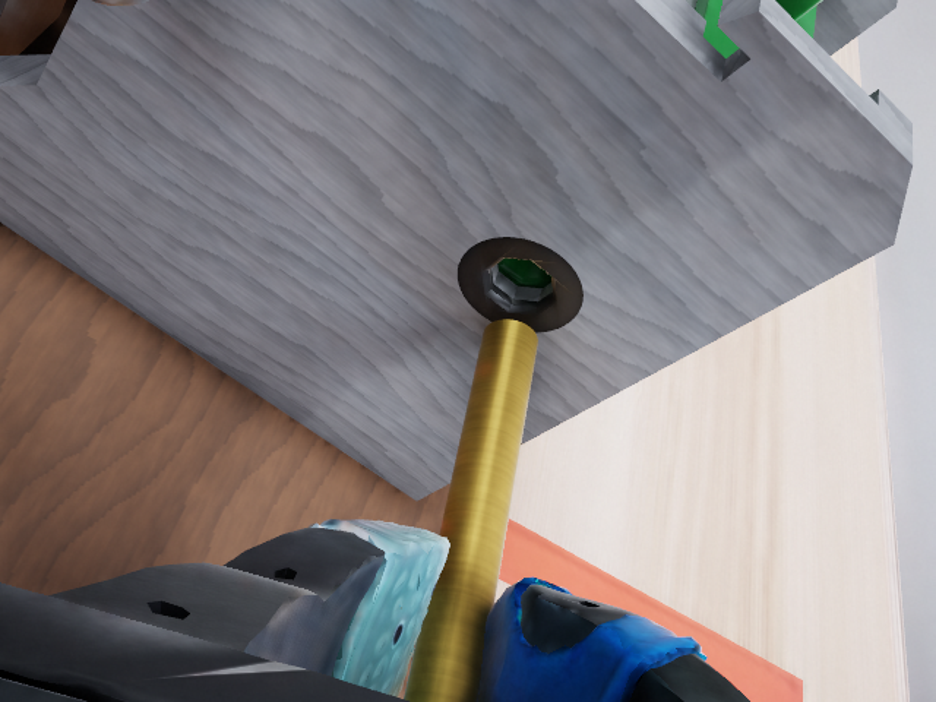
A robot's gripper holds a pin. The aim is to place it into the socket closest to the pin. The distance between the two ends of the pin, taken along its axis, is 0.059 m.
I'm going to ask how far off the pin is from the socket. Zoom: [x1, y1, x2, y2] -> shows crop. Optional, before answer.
[320, 200, 690, 570]
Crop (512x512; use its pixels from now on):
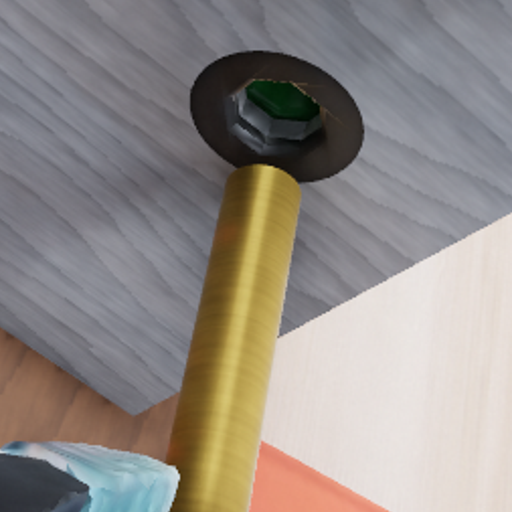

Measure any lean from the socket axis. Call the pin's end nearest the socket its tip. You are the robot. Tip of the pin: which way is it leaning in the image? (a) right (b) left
b

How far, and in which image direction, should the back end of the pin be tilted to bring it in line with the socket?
7° to the left

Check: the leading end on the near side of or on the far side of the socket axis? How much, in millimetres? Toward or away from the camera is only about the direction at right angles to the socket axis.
7.9 mm to the far side
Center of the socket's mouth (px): [276, 119]
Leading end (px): [263, 187]
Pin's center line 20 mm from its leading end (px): [233, 342]
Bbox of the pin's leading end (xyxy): [225, 160, 301, 213]
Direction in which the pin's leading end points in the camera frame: [0.17, -0.74, 0.65]
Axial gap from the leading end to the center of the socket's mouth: 2.2 mm
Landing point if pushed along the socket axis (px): [269, 172]
